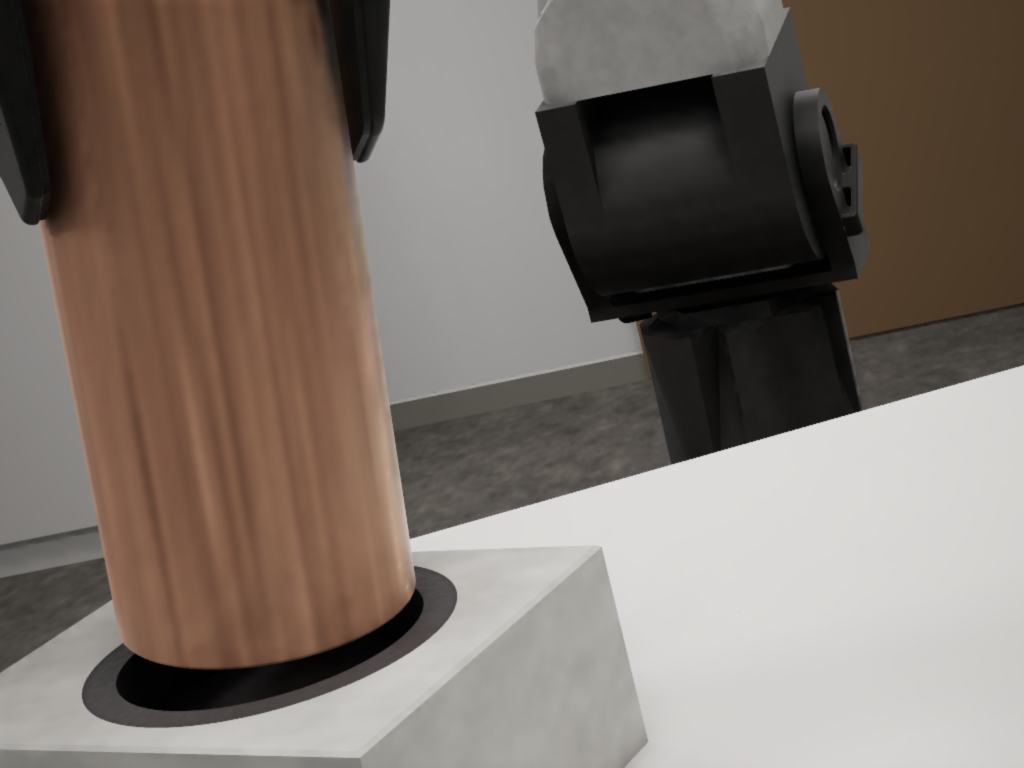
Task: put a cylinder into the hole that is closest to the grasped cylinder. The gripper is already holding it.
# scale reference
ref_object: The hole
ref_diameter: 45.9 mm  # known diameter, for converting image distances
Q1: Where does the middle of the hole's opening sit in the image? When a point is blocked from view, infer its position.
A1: [270, 640]
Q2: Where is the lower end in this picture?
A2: [268, 604]
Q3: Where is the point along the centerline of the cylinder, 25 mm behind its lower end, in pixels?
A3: [241, 446]
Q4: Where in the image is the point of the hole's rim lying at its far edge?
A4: [257, 593]
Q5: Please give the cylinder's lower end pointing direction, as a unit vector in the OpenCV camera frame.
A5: [0.12, 0.94, 0.31]
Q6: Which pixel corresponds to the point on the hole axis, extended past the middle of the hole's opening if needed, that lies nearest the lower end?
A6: [264, 618]
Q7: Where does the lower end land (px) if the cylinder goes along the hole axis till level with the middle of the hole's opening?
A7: [274, 625]
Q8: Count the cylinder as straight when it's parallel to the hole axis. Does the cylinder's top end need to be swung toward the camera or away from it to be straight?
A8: The top end needs to be swung away from the camera.
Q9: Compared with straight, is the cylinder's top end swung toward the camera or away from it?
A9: The top end is swung toward the camera.
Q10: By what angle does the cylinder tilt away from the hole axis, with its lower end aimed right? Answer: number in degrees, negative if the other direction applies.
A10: -5
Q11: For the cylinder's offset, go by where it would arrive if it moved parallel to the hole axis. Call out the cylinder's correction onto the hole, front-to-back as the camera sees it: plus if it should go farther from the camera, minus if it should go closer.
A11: -5.7 mm
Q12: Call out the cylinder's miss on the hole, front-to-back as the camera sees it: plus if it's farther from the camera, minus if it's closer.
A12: +5.7 mm
